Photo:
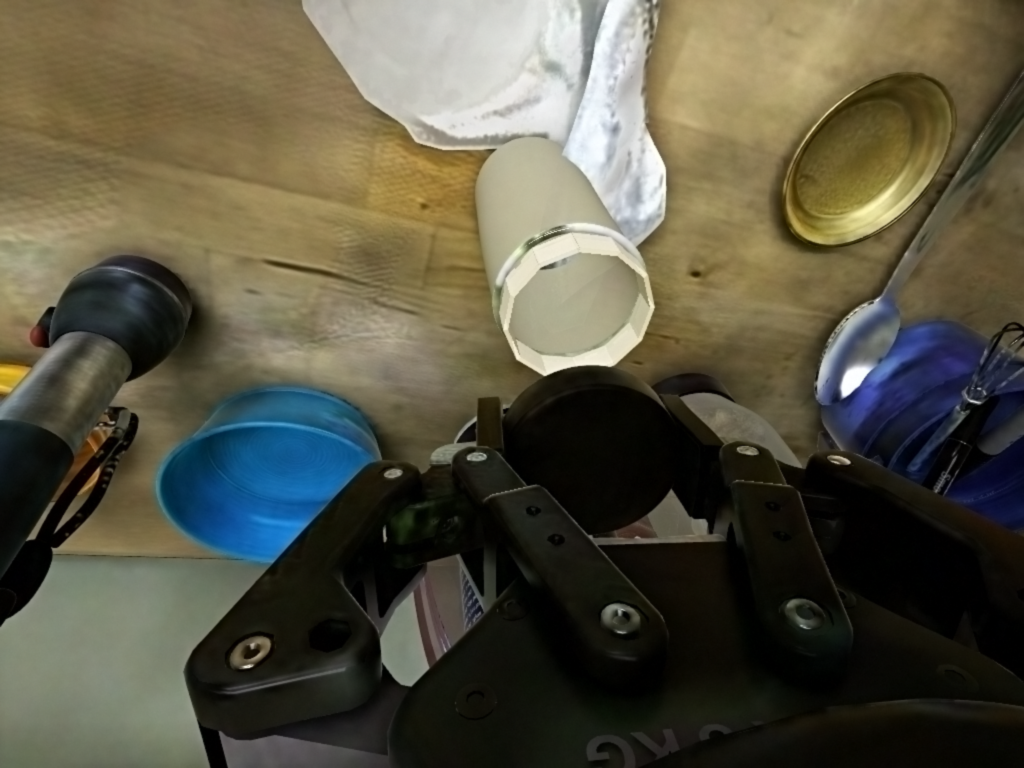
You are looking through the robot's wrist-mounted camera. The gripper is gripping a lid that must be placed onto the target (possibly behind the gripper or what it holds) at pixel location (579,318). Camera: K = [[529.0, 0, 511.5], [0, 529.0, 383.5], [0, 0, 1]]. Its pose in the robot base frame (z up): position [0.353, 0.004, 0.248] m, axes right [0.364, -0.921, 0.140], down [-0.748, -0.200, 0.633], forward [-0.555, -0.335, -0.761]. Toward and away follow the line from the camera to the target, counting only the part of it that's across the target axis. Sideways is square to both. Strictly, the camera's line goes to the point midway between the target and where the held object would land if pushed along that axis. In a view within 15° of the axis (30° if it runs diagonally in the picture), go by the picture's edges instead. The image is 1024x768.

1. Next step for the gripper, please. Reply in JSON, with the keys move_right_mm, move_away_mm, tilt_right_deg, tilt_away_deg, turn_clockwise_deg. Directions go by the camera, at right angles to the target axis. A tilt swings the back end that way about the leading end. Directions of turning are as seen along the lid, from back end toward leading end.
{"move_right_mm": 11.7, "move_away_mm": -27.4, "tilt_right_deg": -1, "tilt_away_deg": 14, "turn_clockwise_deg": 0}

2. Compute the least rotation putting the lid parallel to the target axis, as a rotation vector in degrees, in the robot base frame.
[9, -11, 0]

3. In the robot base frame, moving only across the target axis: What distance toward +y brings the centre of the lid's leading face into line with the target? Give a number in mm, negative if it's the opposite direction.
10
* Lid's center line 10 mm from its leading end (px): (590, 460)
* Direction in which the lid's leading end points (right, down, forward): [-0.07, -0.44, 0.90]
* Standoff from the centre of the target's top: 21 mm
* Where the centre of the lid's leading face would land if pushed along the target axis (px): (568, 396)
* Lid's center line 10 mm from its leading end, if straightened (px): (592, 466)
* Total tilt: 14.2 deg
